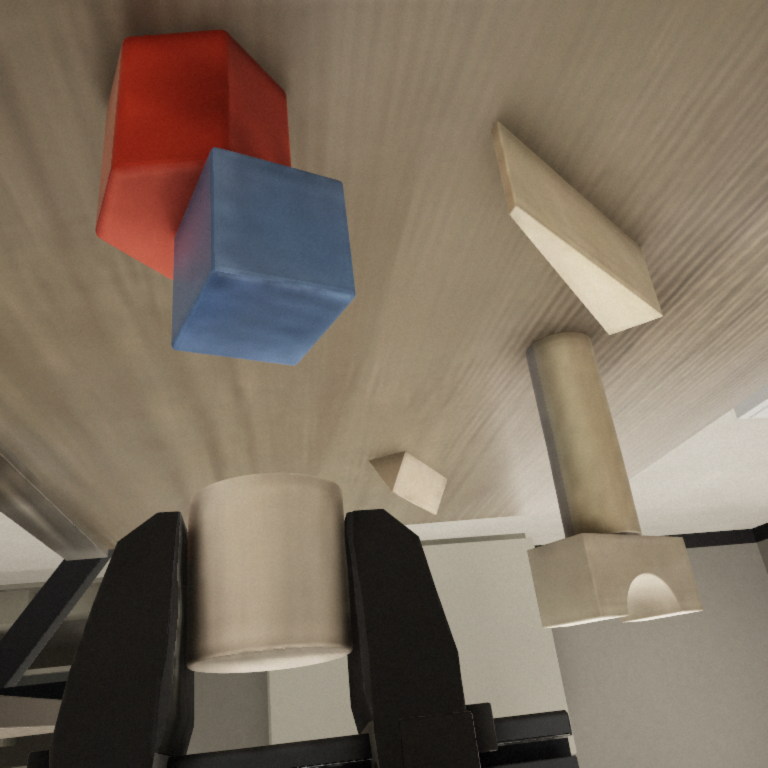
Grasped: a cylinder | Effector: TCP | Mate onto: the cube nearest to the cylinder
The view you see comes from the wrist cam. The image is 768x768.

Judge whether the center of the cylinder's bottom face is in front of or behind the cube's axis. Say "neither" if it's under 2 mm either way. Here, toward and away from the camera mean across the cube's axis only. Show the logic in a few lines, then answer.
Leading end at (267, 500), cube at (260, 325)
Gap along the axis ≈ 31.7 mm
Pushed straight on, it lands at (262, 356)
Its miss has a component of 31.2 px away from the viewer
Scale that way ≈ 2.39 px/mm
Offset = 31.2 / 2.39 = 13.1 mm
So: Behind
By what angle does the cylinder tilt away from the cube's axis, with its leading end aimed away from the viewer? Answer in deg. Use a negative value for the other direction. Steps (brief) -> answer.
If it were straight, the cylinder would be seen about 74° from end-on
It's seen about 71° from end-on
Its rear end leans 74 - 71 = 3° toward the viewer, so its leading end points away from the viewer
So: 3
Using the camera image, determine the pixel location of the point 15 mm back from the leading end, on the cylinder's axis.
(270, 577)
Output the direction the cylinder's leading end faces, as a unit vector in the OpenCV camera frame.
[-0.11, -0.88, 0.47]
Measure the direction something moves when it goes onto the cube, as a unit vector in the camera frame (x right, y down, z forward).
[-0.11, -0.90, 0.43]
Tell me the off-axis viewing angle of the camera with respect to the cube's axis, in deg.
59°
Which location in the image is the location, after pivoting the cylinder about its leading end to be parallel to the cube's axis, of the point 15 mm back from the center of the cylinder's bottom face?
(270, 578)
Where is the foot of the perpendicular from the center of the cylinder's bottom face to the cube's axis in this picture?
(266, 479)
